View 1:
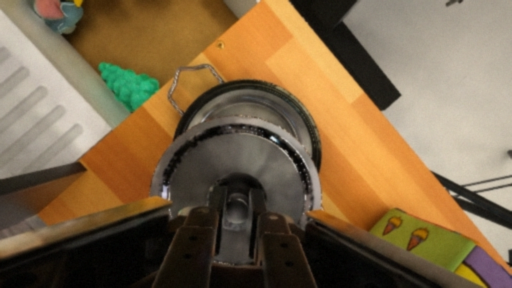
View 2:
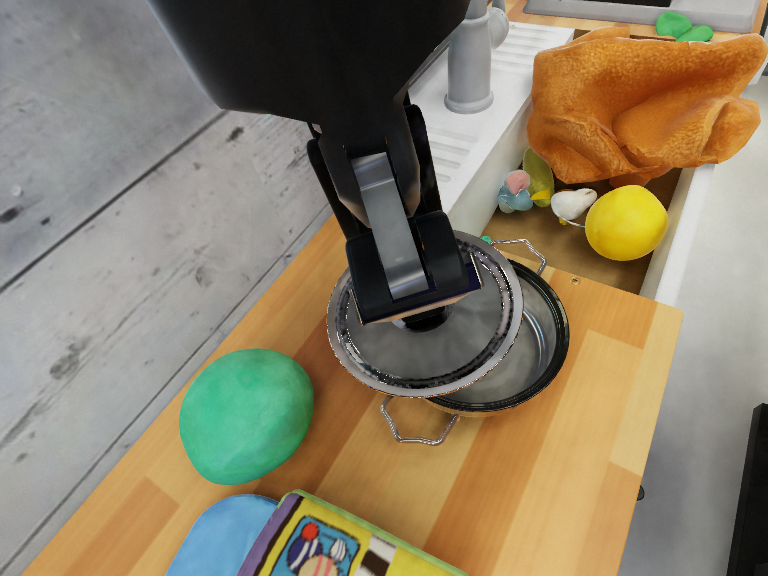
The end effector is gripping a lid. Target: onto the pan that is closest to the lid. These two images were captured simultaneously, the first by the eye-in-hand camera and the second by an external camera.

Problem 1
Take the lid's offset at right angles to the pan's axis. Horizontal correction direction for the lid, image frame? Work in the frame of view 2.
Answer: right

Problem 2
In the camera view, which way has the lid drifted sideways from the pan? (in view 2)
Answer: To the left

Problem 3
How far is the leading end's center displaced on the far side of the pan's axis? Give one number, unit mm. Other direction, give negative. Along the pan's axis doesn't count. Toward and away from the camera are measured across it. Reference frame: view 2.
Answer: -1.4

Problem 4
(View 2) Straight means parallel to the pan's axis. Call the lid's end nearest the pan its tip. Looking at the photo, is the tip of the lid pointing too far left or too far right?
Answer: It's pointing too far right.

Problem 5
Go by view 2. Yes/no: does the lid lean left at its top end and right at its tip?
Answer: yes

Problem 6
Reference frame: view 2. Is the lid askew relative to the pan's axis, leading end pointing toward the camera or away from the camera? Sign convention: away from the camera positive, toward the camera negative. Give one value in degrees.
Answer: 1.0
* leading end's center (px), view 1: x=237, y=199
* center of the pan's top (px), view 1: x=248, y=154
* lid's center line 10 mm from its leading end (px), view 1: x=237, y=205
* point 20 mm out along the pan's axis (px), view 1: x=249, y=157
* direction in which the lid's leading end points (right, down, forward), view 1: [-0.06, -0.14, 0.99]
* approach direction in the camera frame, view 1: [-0.08, -0.05, 1.00]
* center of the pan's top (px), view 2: x=471, y=321
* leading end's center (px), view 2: x=421, y=306
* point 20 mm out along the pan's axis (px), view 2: x=472, y=301
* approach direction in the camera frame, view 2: [0.14, 0.58, 0.80]
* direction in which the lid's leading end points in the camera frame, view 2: [0.23, 0.56, 0.79]
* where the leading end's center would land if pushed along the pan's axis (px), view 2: x=423, y=325
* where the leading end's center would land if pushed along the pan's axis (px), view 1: x=237, y=192
